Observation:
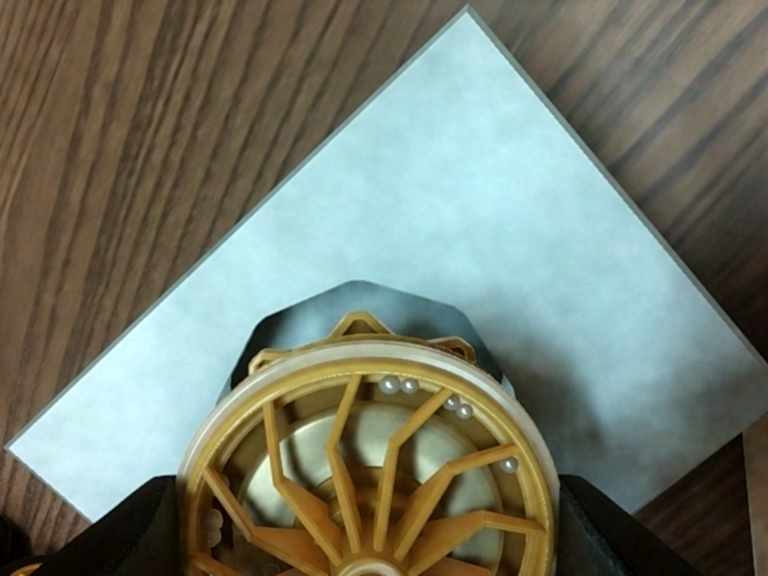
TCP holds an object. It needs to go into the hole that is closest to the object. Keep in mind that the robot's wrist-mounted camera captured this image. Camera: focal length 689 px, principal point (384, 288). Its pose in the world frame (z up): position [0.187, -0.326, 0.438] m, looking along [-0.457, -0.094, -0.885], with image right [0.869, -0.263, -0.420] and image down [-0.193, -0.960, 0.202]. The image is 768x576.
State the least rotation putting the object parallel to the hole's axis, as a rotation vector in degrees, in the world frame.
[4, -2, -2]
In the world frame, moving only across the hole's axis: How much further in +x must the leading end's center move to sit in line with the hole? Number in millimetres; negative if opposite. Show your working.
Move right ≈ -0.5 mm, along [0.85, -0.30, -0.43]
Move away from the camera ≈ -3.1 mm, along [-0.33, -0.94, 0.00]
x: -0.5 × 0.85 + -3.1 × -0.33 = 0.6 mm
Answer: +0.6
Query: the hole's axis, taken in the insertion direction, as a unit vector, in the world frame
[-0.40, 0.14, -0.90]
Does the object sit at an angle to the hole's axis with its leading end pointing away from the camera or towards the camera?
Away
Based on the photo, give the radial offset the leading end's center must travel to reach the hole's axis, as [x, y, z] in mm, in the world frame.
[0.6, 3.1, 0.2]
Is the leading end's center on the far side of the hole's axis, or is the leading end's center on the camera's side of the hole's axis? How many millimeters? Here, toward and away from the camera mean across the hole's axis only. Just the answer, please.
Far side, 3.1 mm
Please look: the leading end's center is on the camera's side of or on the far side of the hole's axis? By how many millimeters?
Far side, 3.1 mm
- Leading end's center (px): (368, 463)
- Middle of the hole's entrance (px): (366, 426)
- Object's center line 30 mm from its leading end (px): (366, 565)
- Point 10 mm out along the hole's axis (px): (365, 454)
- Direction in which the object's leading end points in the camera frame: [-0.02, -0.15, 0.99]
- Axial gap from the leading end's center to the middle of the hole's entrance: 7.2 mm
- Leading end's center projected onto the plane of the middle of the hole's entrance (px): (368, 443)
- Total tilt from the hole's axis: 5°
